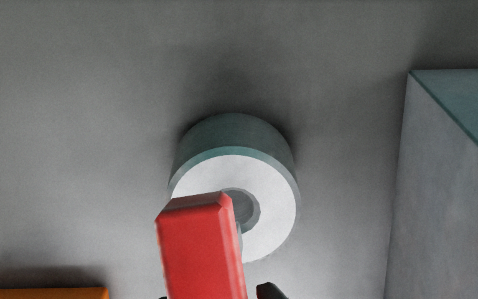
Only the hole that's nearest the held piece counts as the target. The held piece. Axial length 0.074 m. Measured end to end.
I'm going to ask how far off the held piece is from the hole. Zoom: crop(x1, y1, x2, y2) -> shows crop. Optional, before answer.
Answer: crop(140, 119, 320, 299)
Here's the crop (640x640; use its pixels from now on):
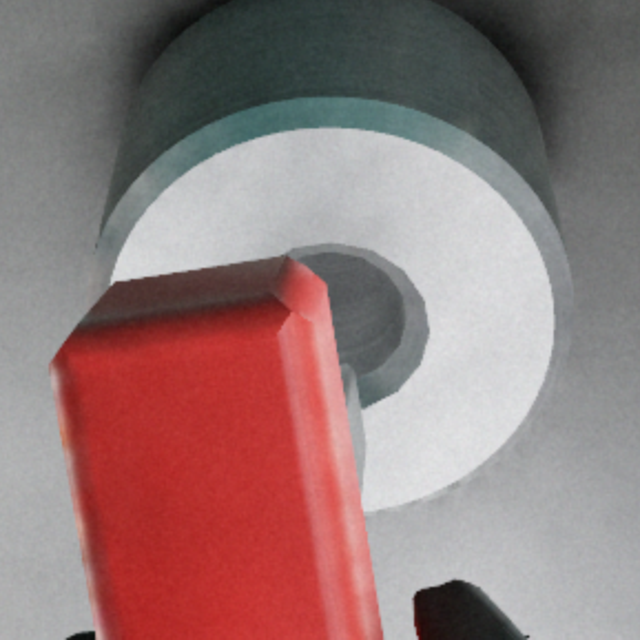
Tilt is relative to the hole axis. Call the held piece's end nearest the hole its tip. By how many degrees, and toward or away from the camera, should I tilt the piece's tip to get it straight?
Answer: 20 degrees, toward the camera.
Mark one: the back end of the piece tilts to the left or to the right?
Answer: left
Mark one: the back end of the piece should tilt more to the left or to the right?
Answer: right
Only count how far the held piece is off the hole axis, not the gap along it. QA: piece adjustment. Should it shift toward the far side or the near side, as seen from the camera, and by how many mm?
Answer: Near side, 5.2 mm
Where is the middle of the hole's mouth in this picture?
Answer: (330, 329)
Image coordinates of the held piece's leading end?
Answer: (315, 412)
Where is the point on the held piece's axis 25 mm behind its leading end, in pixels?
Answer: (299, 490)
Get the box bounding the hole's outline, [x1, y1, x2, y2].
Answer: [238, 249, 422, 407]
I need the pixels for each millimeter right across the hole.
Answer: 11.2
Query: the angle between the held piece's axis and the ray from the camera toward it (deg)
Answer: 14 degrees
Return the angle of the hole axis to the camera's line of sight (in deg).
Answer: 31 degrees
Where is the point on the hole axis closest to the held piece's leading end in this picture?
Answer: (330, 361)
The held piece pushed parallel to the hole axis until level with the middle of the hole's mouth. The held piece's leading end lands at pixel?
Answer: (316, 379)
